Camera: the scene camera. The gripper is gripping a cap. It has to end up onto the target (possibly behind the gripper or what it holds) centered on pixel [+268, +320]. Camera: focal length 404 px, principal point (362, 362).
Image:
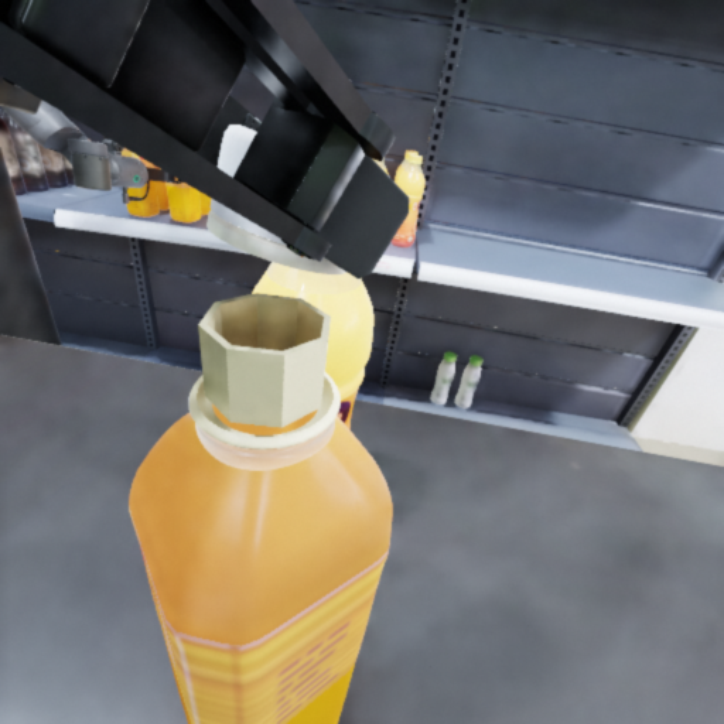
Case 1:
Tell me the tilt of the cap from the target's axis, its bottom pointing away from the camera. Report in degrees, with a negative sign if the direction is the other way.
-6
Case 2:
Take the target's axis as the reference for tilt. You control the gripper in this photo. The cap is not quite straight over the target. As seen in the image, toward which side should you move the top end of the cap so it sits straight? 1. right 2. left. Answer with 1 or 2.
2
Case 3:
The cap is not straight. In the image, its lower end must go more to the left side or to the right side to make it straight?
right
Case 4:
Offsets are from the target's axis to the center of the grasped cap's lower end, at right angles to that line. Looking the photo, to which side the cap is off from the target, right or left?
Right
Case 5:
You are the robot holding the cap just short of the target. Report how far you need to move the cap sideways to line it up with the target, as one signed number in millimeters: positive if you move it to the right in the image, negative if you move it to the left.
-2.3 mm
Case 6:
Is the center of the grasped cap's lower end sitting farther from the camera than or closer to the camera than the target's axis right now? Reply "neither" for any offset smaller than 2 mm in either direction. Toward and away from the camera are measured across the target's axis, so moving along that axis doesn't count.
Farther
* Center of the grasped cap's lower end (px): (281, 247)
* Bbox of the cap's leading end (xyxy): [206, 221, 348, 276]
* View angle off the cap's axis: 78 degrees
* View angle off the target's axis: 62 degrees
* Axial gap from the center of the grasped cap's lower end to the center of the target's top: 9.4 mm
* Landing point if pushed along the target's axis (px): (280, 285)
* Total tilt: 14 degrees
